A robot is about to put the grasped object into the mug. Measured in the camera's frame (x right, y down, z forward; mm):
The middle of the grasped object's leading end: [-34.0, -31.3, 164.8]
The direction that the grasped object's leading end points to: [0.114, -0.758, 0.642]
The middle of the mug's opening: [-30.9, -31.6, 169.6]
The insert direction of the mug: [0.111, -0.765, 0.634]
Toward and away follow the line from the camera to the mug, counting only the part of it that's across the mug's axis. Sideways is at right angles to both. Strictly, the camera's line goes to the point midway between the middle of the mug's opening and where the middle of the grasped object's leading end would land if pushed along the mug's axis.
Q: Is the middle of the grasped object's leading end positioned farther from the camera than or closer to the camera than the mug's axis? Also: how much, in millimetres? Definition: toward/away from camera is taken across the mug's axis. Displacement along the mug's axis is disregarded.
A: 2.2 mm closer

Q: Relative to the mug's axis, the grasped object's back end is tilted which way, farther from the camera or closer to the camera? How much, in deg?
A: 0 degrees

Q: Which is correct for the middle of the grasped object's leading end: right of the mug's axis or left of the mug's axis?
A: Left

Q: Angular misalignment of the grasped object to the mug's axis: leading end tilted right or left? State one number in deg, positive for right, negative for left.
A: 0
